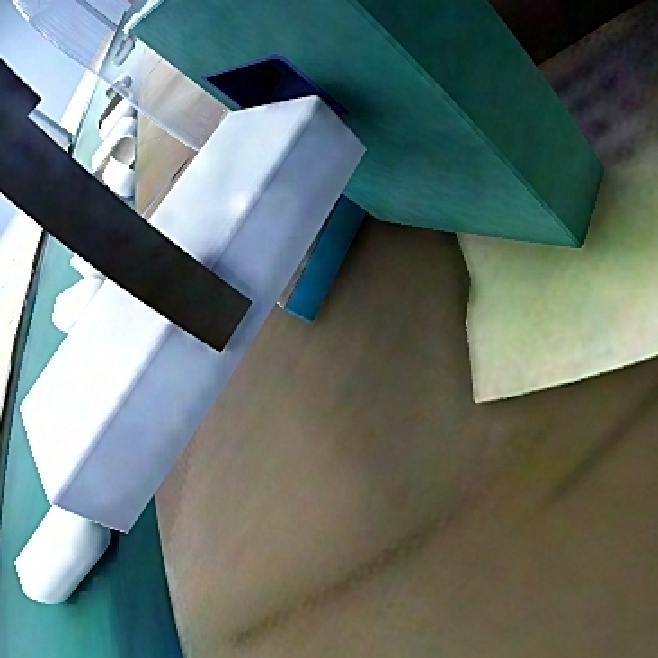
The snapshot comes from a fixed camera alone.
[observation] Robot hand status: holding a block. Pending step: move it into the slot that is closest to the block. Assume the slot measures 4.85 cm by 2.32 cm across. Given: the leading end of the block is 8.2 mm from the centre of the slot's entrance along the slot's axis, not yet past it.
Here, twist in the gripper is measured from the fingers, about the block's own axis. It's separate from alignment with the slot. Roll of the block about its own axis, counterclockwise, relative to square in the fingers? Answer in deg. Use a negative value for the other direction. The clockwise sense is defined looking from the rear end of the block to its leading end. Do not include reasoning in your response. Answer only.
-0.2
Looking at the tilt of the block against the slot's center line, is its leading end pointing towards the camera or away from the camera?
Away
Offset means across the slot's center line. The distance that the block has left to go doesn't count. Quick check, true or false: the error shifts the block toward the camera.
True
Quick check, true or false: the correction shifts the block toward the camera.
False
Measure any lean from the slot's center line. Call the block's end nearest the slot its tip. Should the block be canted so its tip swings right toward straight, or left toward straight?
Left
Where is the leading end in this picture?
(291, 125)
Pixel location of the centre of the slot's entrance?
(265, 93)
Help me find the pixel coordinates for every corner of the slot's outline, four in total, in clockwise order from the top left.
(204, 78), (278, 57), (342, 111), (256, 118)
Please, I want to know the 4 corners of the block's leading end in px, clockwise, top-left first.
(229, 110), (319, 89), (369, 143), (271, 151)
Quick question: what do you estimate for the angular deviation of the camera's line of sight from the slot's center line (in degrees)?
70.2°
